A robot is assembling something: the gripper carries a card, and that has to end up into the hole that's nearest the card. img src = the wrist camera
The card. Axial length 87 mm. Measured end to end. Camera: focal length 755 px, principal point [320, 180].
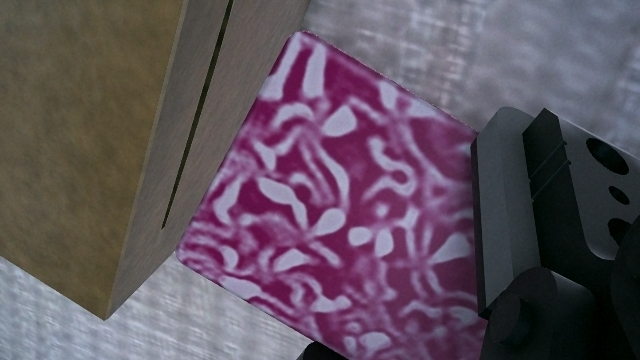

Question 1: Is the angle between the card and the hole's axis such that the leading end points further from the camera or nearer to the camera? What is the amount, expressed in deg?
12 degrees nearer
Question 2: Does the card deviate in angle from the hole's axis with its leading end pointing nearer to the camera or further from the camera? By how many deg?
12 degrees nearer
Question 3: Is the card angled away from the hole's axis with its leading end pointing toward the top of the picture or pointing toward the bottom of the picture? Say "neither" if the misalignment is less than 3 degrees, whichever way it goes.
neither
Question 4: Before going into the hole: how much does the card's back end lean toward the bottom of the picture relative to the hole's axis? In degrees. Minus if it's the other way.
+1
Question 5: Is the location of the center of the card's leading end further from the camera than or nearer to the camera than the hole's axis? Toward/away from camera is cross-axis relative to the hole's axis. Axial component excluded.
nearer
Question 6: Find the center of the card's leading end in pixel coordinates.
[225, 154]
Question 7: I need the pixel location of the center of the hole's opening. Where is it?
[198, 113]
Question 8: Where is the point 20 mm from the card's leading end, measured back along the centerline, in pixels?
[327, 214]
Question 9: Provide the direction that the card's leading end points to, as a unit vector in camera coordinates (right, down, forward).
[-0.86, -0.51, -0.07]
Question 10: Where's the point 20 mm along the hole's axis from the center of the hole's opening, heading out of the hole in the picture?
[293, 168]
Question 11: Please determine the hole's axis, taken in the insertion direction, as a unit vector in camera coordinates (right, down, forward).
[-0.86, -0.49, 0.13]
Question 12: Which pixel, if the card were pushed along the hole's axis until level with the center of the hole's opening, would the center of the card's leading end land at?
[176, 126]
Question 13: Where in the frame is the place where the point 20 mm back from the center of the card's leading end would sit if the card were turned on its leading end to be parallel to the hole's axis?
[327, 213]
